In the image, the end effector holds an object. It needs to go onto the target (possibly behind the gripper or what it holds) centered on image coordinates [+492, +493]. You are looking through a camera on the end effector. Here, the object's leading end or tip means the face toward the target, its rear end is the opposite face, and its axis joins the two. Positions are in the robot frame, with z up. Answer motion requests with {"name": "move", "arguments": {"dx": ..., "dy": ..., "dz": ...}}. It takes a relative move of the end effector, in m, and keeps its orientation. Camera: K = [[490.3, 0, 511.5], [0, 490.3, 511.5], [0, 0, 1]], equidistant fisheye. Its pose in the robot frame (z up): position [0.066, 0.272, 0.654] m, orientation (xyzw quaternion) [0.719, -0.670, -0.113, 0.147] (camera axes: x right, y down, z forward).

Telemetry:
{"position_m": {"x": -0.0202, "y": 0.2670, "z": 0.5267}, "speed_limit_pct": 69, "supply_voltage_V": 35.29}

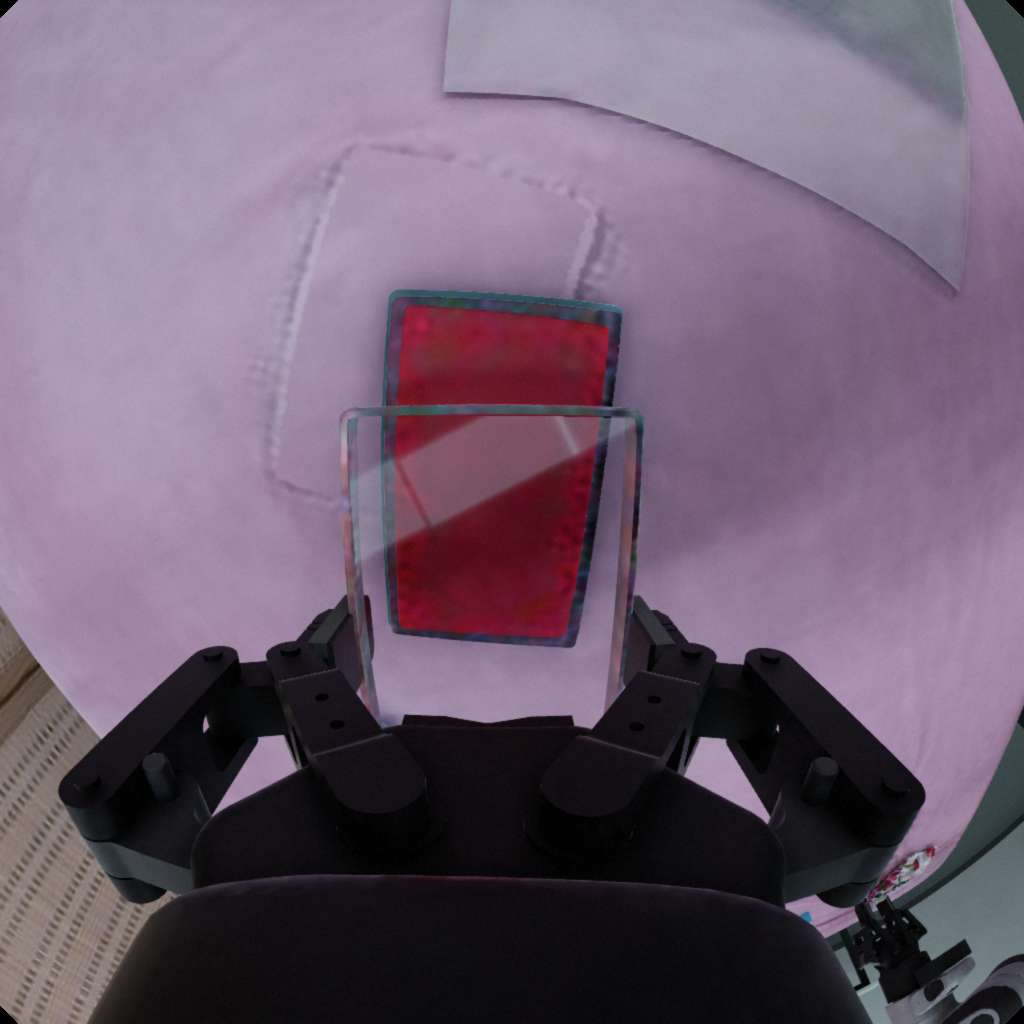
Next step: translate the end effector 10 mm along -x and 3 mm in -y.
{"name": "move", "arguments": {"dx": -0.0100, "dy": -0.0030, "dz": 0.0000}}
